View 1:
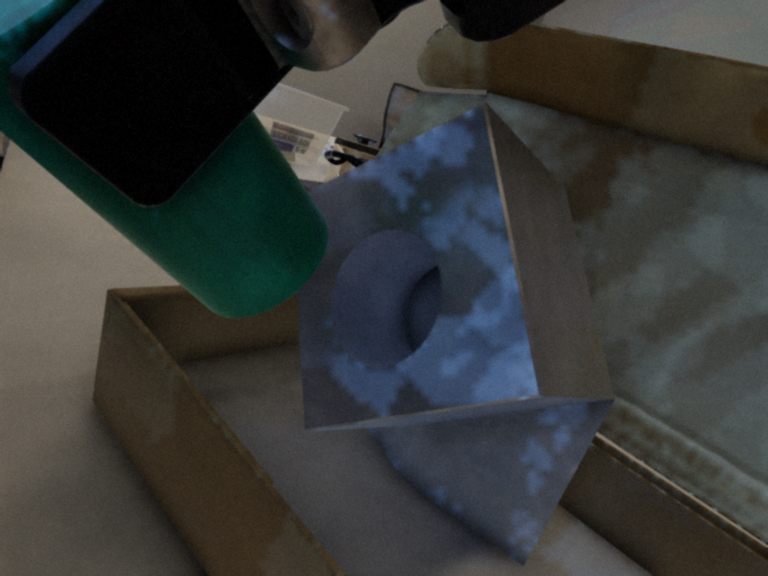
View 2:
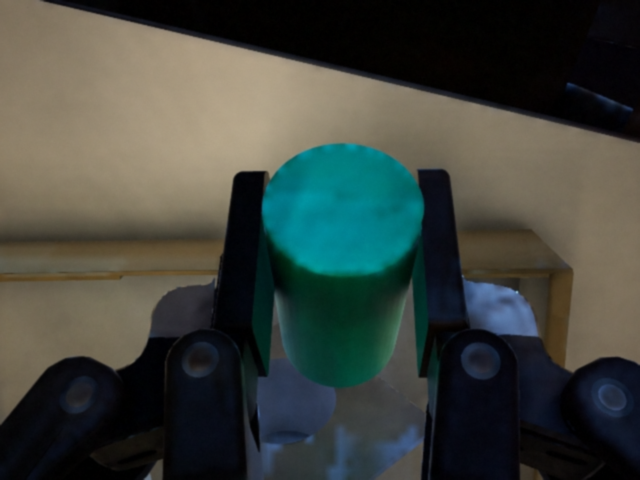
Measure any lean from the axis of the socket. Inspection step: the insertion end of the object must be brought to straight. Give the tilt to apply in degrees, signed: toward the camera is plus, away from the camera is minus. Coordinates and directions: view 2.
26°
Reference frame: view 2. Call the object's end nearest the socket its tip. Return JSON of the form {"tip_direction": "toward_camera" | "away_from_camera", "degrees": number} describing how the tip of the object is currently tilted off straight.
{"tip_direction": "away_from_camera", "degrees": 26}
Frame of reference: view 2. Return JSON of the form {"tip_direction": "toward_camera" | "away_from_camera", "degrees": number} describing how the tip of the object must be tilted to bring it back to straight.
{"tip_direction": "toward_camera", "degrees": 26}
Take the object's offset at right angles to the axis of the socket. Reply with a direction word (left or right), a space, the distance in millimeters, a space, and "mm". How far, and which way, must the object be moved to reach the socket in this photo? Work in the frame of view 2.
left 16.7 mm
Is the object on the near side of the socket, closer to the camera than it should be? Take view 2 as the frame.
No
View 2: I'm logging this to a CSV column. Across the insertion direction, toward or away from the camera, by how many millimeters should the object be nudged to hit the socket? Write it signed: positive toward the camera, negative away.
1.7
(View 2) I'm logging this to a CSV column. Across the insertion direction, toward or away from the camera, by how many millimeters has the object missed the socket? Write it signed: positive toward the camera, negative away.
-1.7
